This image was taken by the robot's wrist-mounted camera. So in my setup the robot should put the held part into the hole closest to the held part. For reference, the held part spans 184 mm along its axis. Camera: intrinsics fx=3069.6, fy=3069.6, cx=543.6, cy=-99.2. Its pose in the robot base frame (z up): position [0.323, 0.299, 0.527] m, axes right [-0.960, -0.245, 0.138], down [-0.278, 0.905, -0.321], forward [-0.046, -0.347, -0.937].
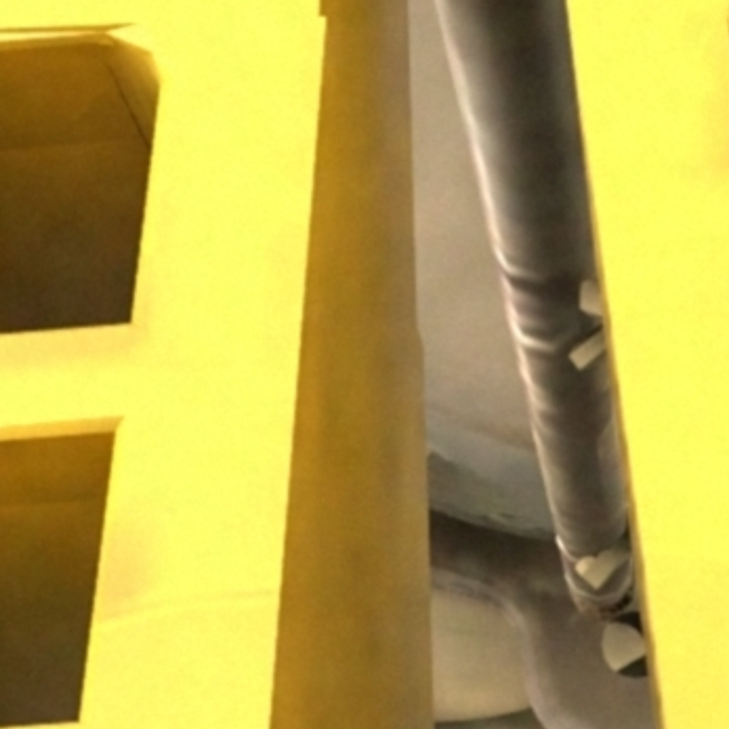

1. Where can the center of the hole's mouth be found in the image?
(634, 644)
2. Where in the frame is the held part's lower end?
(602, 589)
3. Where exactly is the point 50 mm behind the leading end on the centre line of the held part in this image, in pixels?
(580, 461)
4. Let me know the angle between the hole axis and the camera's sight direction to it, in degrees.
11°
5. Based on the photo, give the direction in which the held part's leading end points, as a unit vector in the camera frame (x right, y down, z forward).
[0.05, 0.38, 0.92]
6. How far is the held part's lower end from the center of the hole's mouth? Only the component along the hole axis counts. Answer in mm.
Hard to tell from nearly end-on: roughly 10 to 39 mm. A look from the side would settle it.
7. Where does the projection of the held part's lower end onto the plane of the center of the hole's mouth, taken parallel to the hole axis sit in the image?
(560, 619)
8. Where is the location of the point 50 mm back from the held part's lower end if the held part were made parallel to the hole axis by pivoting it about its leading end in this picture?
(718, 506)
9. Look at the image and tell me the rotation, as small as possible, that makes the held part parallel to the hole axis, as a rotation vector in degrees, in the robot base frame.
[-1, -11, 0]
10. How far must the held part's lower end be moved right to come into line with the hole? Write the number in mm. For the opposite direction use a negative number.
7
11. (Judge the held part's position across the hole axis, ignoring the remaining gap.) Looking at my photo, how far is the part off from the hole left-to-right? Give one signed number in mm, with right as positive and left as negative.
-7 mm
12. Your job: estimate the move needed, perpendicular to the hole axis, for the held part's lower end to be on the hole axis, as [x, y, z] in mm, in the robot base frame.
[-7.0, 0.4, 0.0]
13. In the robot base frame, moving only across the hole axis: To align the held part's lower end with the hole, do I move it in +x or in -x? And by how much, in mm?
-x, 7 mm
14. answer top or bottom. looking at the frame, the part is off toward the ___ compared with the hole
top
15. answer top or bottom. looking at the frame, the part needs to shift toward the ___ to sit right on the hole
bottom
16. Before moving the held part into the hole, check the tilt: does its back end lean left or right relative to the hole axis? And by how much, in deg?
Left, 11°
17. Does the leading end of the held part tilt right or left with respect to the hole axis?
Right
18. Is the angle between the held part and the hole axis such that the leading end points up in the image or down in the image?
Down
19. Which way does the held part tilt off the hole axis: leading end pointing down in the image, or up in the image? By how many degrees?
Down, 3°
